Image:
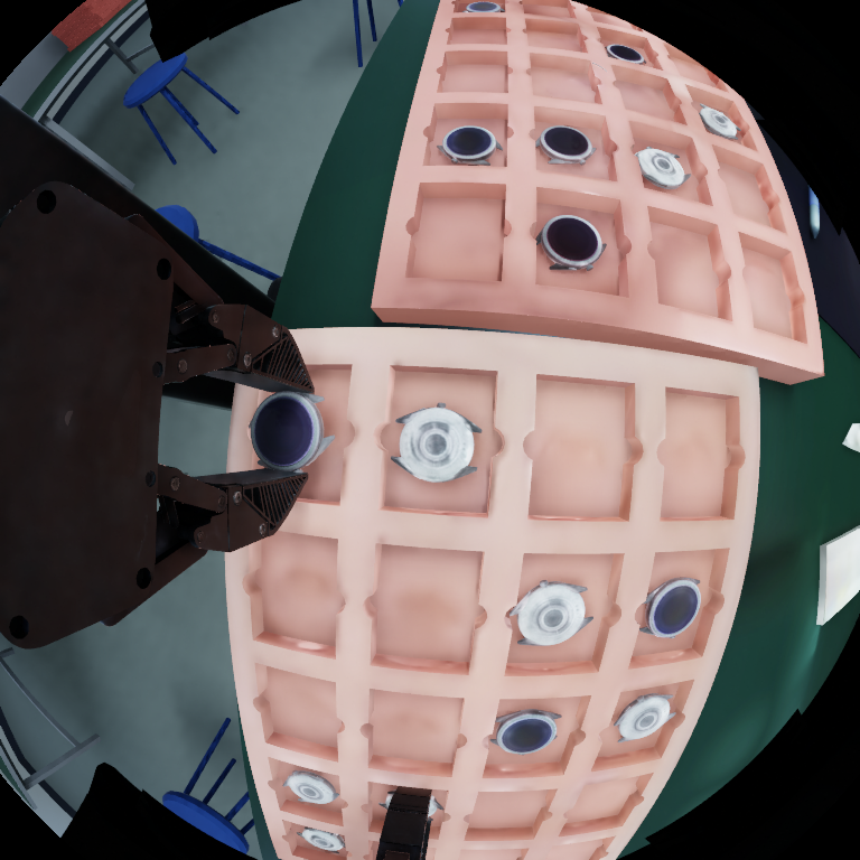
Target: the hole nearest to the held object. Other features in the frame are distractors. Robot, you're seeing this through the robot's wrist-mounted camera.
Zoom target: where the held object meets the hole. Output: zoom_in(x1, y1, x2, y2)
zoom_in(190, 340, 440, 590)
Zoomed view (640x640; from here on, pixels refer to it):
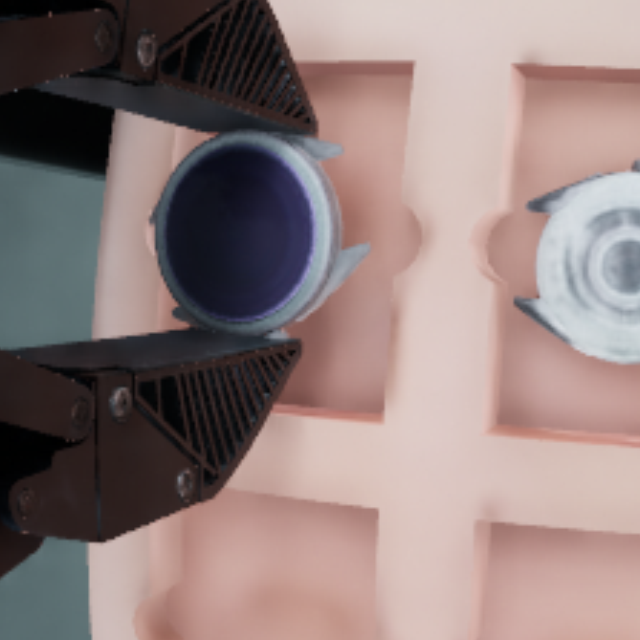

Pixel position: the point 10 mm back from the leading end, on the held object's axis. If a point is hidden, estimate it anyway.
(236, 232)

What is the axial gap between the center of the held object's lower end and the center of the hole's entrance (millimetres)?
14 mm

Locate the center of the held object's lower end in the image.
(258, 234)

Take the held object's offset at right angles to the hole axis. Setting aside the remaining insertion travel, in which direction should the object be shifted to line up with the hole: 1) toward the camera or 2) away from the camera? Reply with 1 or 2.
2

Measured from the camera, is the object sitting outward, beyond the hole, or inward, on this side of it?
Inward

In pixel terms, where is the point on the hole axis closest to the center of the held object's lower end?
(246, 233)

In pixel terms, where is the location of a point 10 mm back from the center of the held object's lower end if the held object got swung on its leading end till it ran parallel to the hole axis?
(236, 231)

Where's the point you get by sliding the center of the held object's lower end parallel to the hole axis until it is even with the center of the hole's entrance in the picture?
(287, 237)
